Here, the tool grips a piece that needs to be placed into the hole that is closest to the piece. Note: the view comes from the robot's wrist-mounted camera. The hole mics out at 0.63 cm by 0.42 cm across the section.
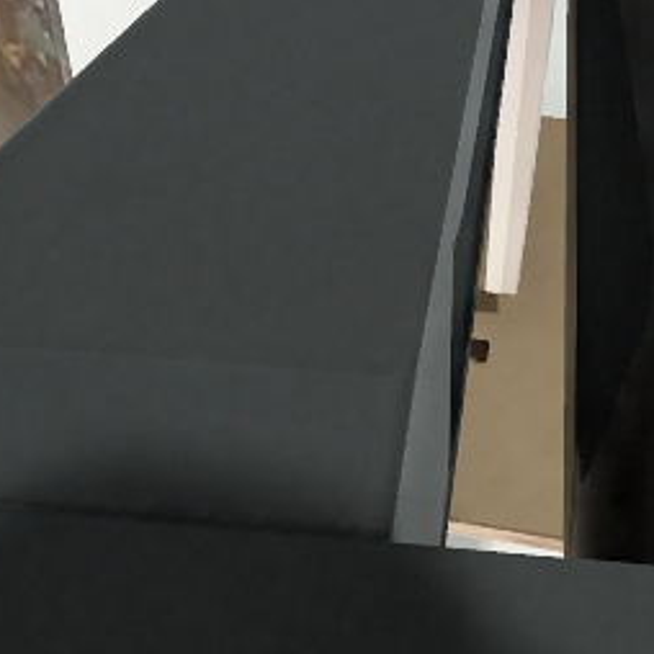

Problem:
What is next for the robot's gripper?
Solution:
Tilt the piece's tail end 3° toward the viewer, pivoting on its leading end. Turn it 3° anticlockwise, as seen from its tail end. Shift the piece 4.1 mm to the left and 7.7 mm toward the viewer. Then push it straight in.
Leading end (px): (502, 285)
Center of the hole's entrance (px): (470, 349)
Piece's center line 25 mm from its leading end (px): (508, 224)
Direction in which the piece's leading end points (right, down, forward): [0.05, 0.41, 0.91]
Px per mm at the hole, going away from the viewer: 5.6
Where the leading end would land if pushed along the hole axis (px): (498, 310)
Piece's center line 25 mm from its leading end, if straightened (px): (509, 232)
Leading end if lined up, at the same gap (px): (472, 326)
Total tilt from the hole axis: 3°
